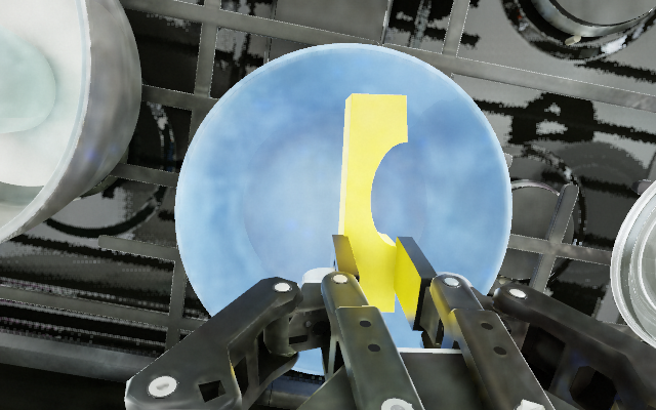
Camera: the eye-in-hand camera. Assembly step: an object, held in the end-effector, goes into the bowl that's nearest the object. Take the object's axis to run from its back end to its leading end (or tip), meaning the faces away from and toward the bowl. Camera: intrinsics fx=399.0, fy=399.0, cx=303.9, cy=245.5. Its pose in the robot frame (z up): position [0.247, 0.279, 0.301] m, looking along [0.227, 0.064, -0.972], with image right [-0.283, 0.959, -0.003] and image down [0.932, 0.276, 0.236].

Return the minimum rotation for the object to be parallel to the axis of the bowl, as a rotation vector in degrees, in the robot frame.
[0, 0, 0]

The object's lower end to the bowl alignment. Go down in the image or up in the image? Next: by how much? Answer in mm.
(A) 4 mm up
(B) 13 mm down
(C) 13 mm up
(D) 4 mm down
B

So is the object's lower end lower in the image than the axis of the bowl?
no

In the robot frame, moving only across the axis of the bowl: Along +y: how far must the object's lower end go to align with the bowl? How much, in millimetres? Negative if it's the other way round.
-5

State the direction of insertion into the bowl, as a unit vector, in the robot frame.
[0.00, 0.00, -1.00]

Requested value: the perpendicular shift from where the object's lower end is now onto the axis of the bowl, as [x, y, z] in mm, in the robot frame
[15.4, -5.2, 0.0]
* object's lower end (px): (365, 201)
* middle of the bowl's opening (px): (342, 226)
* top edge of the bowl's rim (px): (347, 47)
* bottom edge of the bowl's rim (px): (339, 372)
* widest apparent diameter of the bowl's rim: 330 px
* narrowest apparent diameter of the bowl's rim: 321 px
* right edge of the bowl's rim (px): (506, 226)
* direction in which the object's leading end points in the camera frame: [0.00, -0.24, 0.97]
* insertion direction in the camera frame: [0.00, -0.24, 0.97]

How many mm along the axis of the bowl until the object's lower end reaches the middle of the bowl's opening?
Unclear when looking along the axis: probably 0 to 18 mm. A look from the side would settle it.
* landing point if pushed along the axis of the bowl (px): (362, 199)
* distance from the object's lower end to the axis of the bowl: 16 mm
